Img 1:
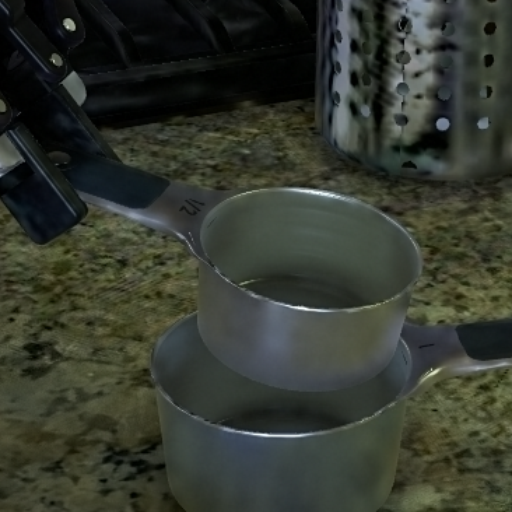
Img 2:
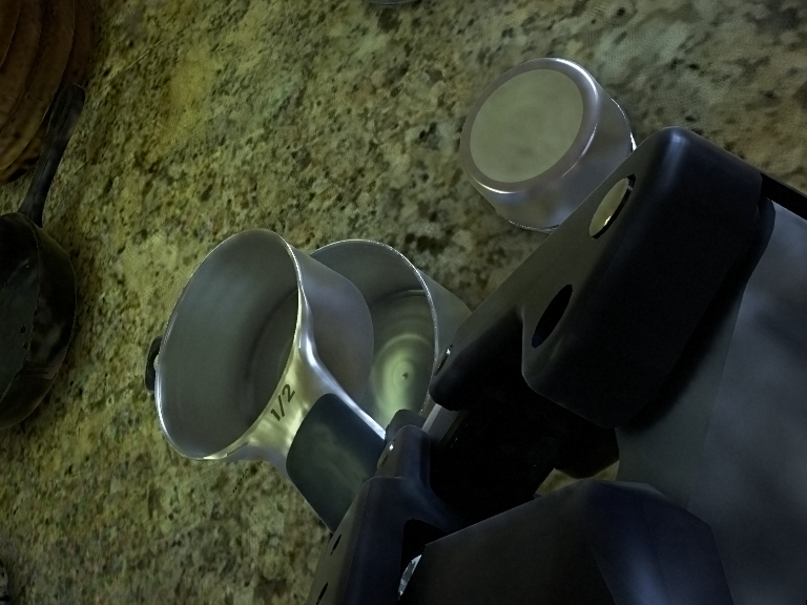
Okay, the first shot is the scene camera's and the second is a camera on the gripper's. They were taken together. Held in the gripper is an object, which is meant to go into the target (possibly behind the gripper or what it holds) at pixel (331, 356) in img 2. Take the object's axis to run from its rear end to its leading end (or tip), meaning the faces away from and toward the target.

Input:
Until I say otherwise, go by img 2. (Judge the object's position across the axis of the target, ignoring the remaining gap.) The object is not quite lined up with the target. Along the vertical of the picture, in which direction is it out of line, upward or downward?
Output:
Downward
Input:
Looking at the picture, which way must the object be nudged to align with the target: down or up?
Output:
Up
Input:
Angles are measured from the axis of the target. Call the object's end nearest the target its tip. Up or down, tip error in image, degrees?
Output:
Down 3°
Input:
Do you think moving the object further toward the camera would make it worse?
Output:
No
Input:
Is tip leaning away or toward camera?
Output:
toward
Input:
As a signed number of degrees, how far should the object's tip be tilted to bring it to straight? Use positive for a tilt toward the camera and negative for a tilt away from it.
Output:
-7°
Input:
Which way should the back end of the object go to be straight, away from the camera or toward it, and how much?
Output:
Toward the camera, 7 degrees.
